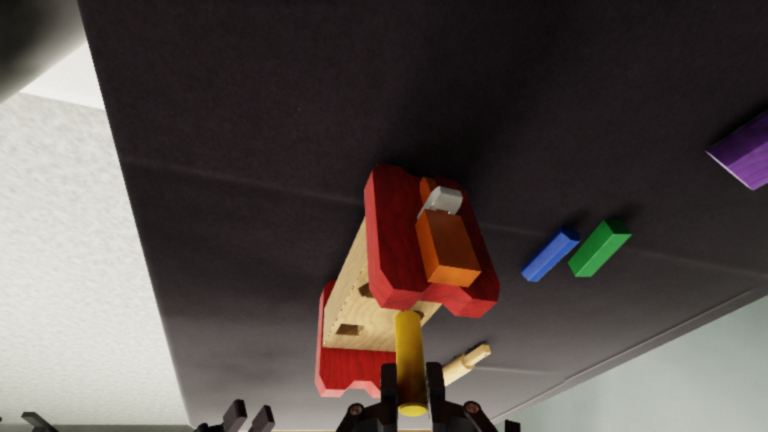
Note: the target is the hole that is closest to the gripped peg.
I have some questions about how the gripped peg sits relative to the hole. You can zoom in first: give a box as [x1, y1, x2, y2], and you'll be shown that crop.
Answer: [340, 290, 470, 420]
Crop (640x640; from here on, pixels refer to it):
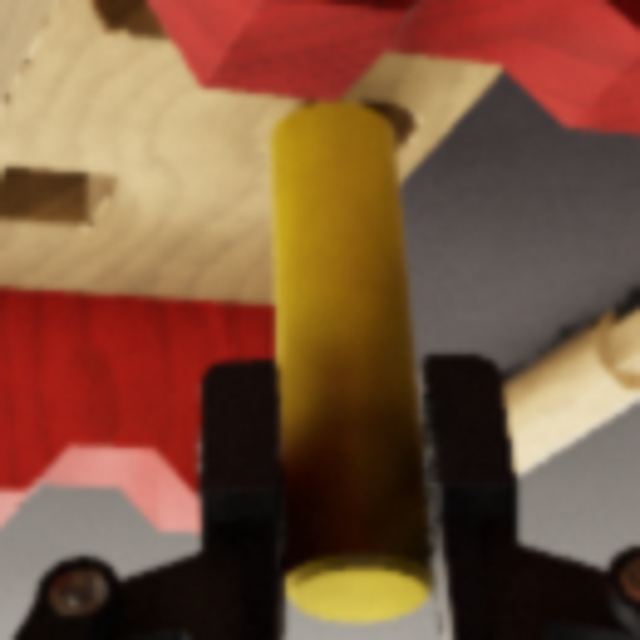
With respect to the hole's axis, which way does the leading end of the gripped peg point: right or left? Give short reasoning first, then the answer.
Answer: Leading end at (332, 132)
50 mm back along its center line: (357, 554)
If it were straight, that would be at (390, 571)
The difference has a component of 30.2 px left
At about 9.59 px/mm, that's 30.2 / 9.59 = 3.1 mm
Its tail end leans asin(3.1 / 50) = 4° that way, so its leading end points right
=> Right
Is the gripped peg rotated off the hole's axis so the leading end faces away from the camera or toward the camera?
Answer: Away
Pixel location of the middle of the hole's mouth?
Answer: (355, 133)
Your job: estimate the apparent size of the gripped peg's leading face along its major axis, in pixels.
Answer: 124
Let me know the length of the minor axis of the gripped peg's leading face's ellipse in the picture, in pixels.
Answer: 71
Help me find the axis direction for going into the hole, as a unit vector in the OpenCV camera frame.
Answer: [-0.07, -0.72, 0.69]
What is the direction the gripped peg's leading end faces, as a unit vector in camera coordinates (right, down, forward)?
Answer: [0.00, -0.64, 0.77]
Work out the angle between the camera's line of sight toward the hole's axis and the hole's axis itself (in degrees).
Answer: 64
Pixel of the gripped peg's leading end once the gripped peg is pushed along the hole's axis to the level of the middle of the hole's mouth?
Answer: (330, 121)
